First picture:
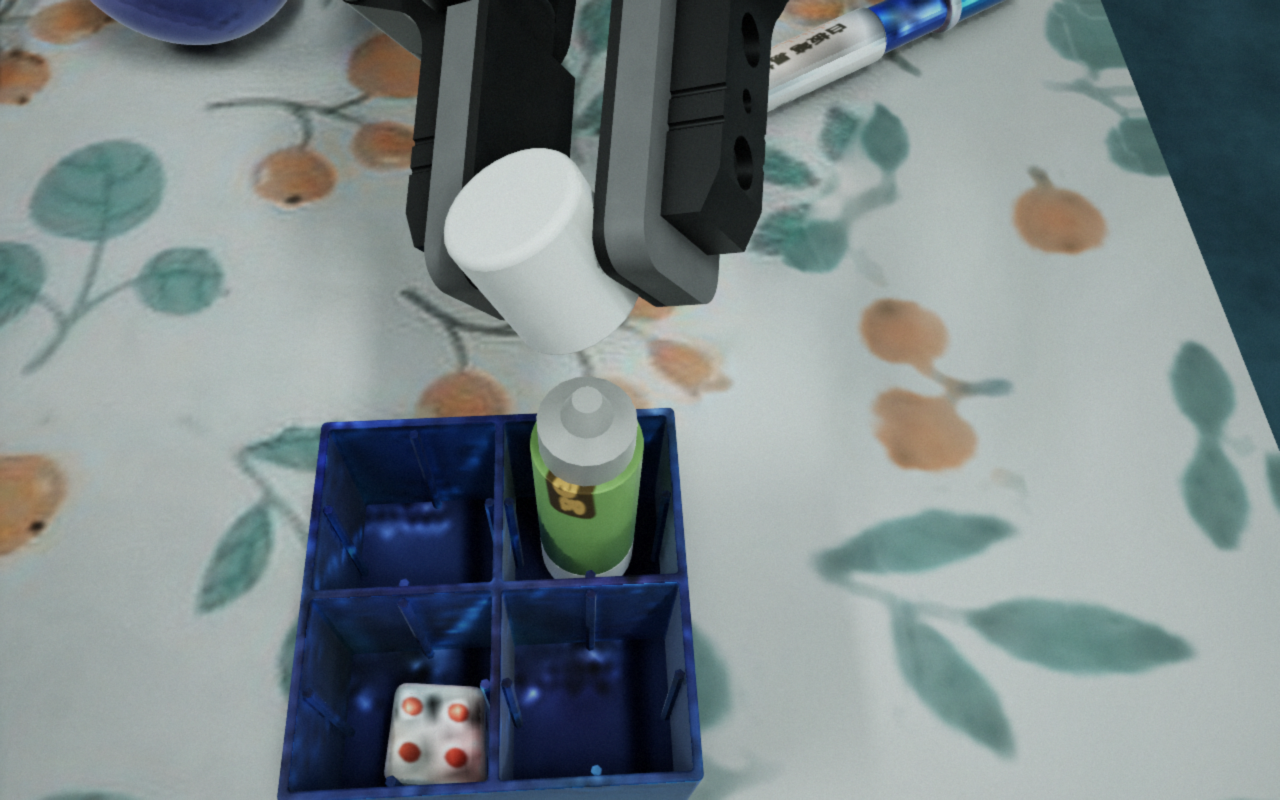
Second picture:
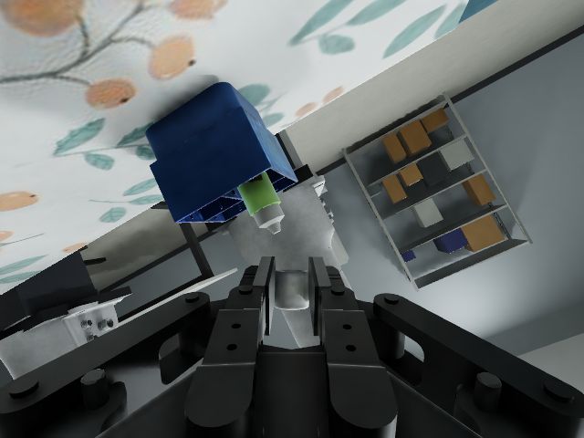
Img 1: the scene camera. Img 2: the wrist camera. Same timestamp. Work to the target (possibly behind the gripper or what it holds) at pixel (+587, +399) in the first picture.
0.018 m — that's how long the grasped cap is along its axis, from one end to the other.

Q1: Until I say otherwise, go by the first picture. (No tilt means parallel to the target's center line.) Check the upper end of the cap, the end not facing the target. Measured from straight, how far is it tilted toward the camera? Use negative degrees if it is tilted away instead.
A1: -7°
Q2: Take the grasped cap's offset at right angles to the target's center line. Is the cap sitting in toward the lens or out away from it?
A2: out
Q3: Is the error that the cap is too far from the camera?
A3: Yes
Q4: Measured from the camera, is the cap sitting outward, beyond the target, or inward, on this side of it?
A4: Outward
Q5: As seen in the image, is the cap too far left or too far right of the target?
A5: Too far left
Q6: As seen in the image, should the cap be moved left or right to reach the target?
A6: Right
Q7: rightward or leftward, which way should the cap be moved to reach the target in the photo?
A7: rightward
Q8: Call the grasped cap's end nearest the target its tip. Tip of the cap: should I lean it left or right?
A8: Left.
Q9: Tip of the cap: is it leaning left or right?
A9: Right.
